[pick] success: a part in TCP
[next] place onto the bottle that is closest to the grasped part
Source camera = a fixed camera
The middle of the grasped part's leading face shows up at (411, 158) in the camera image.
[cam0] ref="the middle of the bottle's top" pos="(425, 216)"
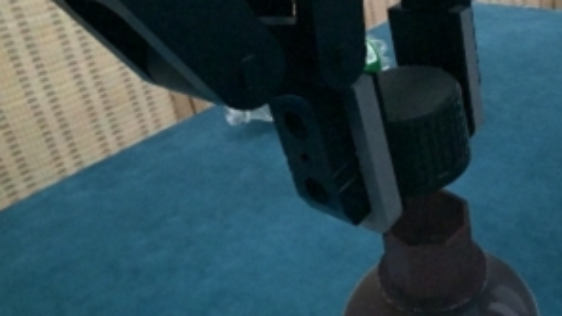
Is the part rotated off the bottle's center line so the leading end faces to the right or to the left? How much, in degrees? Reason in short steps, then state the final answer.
Leading end at (411, 158)
10 mm back along its center line: (404, 125)
If it were straight, that would be at (407, 123)
The difference has a component of 2.9 px to the left
At about 4.05 px/mm, that's 2.9 / 4.05 = 0.7 mm
Its back end leans asin(0.7 / 10) = 4° that way, so its leading end points to the right
Answer: right, 4°
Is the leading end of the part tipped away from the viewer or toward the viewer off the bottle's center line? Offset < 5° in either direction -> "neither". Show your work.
If it were straight, the part would be seen about 57° from end-on
It's seen about 55° from end-on
Its back end leans 57 - 55 = 2° toward the viewer, so its leading end points away from the viewer
Answer: neither
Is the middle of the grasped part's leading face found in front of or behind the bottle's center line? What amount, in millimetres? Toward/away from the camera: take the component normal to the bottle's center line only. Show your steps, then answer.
Leading end at (411, 158), bottle at (425, 216)
Gap along the axis ≈ 19.7 mm
Pushed straight on, it lands at (419, 220)
Its miss has a component of 3.5 px toward the viewer
Scale that way ≈ 2.53 px/mm
Offset = 3.5 / 2.53 = 1.4 mm
Answer: in front, 1.4 mm
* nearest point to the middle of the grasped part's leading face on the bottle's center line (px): (418, 154)
